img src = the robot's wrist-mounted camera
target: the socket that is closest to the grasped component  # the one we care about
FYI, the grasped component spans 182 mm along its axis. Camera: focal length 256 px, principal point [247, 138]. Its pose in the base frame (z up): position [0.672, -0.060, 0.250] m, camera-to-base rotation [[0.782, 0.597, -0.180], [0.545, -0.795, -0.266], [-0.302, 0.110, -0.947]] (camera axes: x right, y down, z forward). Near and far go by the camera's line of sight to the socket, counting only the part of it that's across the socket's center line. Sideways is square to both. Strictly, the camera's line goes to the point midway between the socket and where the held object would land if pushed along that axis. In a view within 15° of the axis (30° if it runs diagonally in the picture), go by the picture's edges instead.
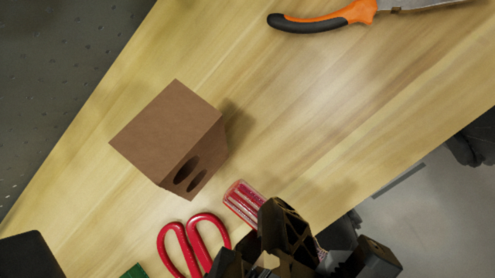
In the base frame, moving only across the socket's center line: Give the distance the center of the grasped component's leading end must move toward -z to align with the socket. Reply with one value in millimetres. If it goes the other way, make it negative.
-7.6

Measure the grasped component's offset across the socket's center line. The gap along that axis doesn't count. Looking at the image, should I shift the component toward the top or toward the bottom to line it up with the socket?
Shift it toward the bottom of the image.

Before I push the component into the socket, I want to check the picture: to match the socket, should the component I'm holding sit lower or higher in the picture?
lower

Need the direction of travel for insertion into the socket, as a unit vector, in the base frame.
[-1.00, 0.00, 0.00]

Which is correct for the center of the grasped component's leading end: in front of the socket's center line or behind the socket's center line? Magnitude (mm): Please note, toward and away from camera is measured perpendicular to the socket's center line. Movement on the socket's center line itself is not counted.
Can't tell exactly from this view: probably between 2.0 mm behind and 13.0 mm behind. I'd look again from closer, or from another side.

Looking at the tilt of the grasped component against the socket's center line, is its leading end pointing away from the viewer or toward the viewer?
away

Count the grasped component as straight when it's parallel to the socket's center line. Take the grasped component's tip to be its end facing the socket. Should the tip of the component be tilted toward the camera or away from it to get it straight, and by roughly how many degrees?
Toward the camera, 7°

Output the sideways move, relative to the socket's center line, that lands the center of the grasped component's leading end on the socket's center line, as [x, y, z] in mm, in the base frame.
[0.0, -6.0, 7.6]
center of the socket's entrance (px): [187, 169]
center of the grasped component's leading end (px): [230, 189]
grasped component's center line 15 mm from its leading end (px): [247, 202]
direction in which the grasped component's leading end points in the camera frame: [-0.77, -0.56, 0.30]
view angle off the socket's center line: 74 degrees
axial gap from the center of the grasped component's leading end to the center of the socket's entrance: 32.3 mm
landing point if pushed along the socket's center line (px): [196, 161]
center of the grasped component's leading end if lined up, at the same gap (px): [222, 198]
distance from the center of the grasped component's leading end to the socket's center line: 9.6 mm
